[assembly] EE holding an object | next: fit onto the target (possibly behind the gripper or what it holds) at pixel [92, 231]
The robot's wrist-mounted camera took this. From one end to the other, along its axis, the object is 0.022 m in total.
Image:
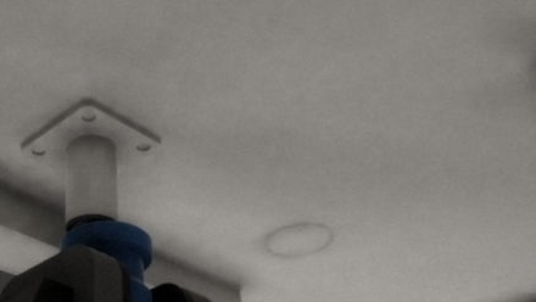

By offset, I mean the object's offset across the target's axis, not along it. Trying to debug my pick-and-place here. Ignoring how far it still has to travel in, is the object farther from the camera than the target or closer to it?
Farther
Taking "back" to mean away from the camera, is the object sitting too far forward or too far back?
too far back
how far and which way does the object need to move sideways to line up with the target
2.2 mm left
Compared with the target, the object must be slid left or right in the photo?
Left
